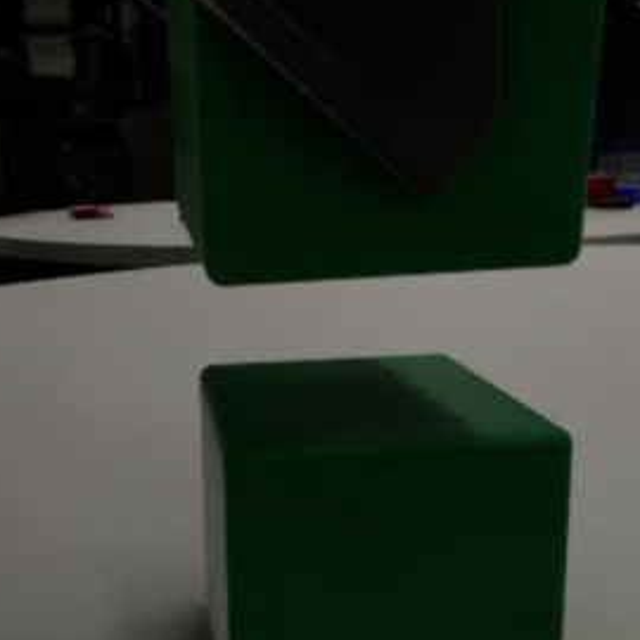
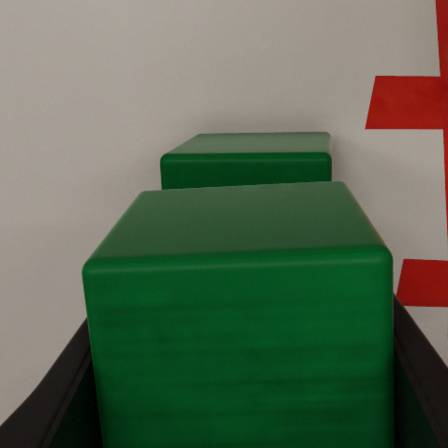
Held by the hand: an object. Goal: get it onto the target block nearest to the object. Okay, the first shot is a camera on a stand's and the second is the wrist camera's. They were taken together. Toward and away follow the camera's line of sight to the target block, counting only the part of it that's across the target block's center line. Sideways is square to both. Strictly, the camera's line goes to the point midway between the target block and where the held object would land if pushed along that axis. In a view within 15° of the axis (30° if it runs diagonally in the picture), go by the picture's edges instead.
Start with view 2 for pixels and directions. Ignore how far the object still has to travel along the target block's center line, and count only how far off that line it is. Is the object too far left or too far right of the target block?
right
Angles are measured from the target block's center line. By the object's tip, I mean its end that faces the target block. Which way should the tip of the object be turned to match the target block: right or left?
Right
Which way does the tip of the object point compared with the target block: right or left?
Left
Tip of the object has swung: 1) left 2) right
1
